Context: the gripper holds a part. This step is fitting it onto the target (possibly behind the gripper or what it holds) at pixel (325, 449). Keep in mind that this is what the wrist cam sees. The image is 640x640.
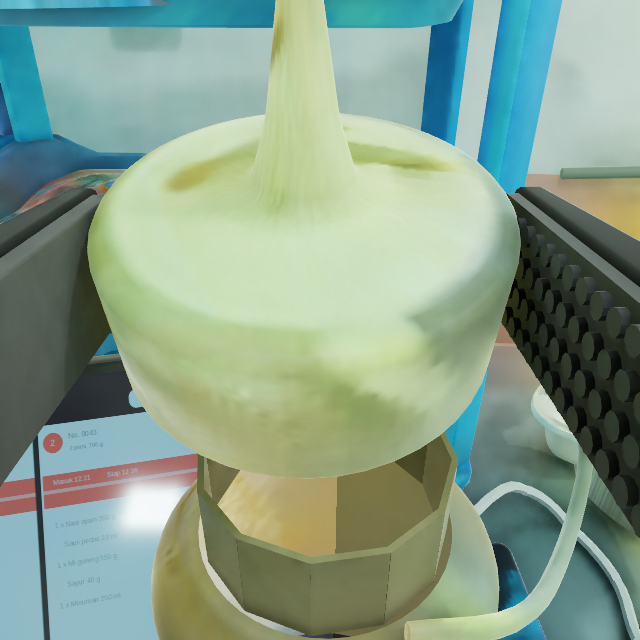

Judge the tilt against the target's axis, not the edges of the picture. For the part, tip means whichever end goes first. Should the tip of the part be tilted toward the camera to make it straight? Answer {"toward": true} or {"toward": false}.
{"toward": true}
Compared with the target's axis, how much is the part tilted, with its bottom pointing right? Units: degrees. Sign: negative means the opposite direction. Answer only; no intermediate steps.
0
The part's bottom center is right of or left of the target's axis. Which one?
Left
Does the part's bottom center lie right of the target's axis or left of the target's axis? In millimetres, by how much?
3.6 mm left
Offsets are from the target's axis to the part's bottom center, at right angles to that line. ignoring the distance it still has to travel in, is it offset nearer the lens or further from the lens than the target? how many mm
nearer the lens, 5.8 mm
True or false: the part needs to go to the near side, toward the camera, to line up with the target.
False
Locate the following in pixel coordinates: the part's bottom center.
x=307, y=323
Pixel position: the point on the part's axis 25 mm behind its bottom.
x=304, y=207
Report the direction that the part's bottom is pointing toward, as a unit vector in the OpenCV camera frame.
[0.00, 0.71, 0.70]
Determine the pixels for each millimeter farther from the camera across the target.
3.2
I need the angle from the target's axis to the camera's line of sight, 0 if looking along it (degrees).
46
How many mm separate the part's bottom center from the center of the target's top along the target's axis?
37.1 mm
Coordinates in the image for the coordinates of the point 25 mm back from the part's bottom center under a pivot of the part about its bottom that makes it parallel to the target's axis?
x=306, y=190
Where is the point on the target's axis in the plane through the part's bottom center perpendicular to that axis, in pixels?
x=327, y=307
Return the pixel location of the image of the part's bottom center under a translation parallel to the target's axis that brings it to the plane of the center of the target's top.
x=309, y=469
